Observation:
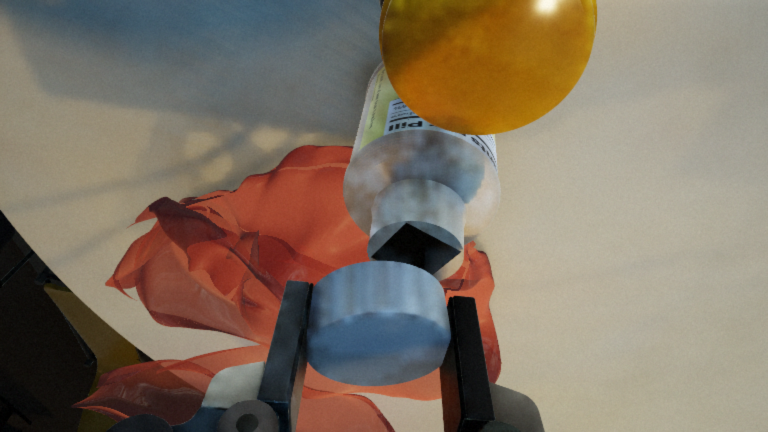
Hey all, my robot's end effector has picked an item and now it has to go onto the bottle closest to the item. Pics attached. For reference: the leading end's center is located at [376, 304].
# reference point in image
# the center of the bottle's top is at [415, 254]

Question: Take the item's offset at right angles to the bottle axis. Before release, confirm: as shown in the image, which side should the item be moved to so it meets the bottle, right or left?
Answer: Right

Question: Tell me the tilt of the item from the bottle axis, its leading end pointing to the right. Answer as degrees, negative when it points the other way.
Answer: -10

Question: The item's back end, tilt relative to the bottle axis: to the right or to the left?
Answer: right

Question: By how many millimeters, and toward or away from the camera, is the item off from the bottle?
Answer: 1.5 mm toward the camera.

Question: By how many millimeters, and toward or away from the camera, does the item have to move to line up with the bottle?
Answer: 1.5 mm away from the camera.

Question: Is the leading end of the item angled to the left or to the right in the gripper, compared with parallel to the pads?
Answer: left

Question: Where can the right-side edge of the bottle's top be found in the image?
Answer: [463, 260]

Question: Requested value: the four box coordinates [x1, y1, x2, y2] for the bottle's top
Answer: [367, 220, 463, 283]

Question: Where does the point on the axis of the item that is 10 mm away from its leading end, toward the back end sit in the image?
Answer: [378, 334]

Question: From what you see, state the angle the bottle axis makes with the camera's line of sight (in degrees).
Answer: 50

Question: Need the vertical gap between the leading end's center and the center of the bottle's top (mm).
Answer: 21.7

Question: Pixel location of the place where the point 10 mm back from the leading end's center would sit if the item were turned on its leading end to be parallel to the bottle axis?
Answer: [372, 334]

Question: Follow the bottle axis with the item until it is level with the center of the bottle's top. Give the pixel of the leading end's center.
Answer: [385, 247]
